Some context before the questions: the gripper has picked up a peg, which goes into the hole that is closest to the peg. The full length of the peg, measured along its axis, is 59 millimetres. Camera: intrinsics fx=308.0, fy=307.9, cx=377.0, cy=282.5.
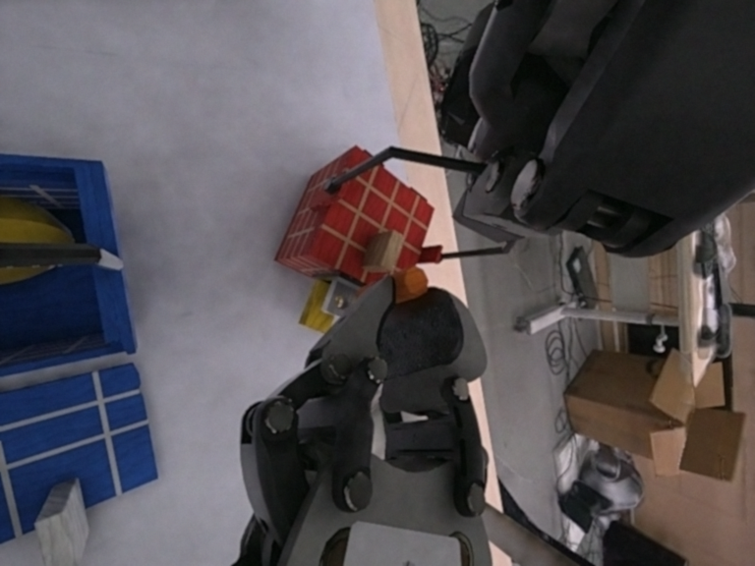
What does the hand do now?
Tilt the peg's back end 12° down in the image and 5° farther from the camera, pivoting on its leading end. Move the peg 1.7 mm closer to the camera. Then guide it straight in.
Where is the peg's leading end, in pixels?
(354, 302)
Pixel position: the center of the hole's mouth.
(342, 302)
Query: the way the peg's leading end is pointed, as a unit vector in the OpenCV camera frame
[-0.52, 0.22, 0.83]
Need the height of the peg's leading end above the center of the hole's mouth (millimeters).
11.2 mm
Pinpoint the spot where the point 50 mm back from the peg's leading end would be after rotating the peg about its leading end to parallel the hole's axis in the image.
(411, 309)
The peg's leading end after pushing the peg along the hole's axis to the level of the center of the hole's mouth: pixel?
(344, 301)
